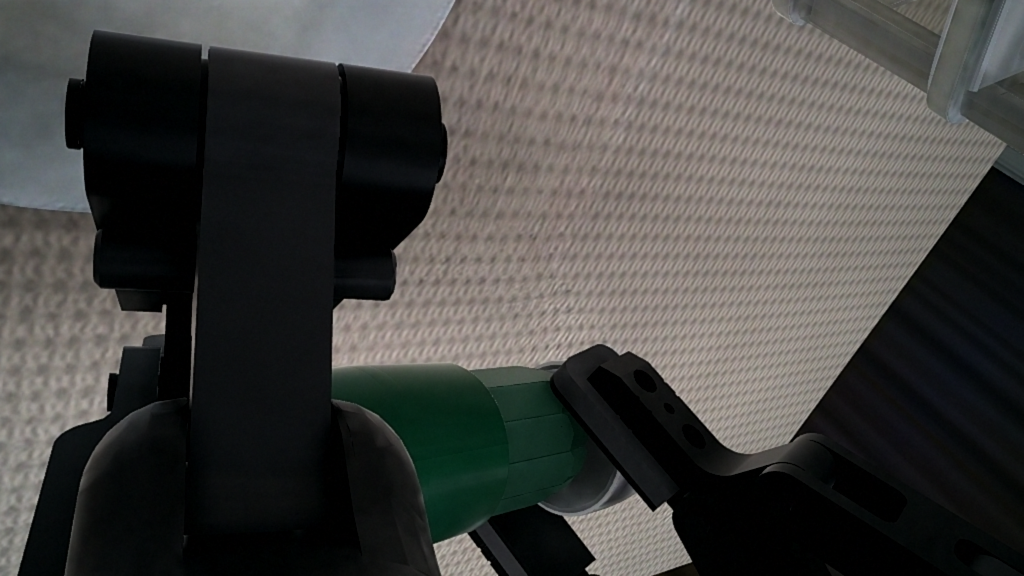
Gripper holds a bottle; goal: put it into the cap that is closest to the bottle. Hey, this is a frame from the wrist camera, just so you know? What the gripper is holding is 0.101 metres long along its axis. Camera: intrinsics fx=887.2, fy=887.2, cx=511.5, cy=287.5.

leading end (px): [541, 430]
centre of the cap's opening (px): [560, 438]
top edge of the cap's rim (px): [546, 370]
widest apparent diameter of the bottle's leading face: 124 px
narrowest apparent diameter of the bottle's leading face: 91 px
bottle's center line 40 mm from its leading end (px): [417, 452]
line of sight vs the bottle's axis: 41.3 degrees
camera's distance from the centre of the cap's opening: 22.4 cm
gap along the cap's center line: 7 mm
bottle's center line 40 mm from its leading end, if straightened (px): [417, 453]

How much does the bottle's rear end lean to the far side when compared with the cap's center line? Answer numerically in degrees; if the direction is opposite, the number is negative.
-0.2

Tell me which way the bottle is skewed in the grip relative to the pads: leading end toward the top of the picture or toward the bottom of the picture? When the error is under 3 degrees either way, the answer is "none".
none
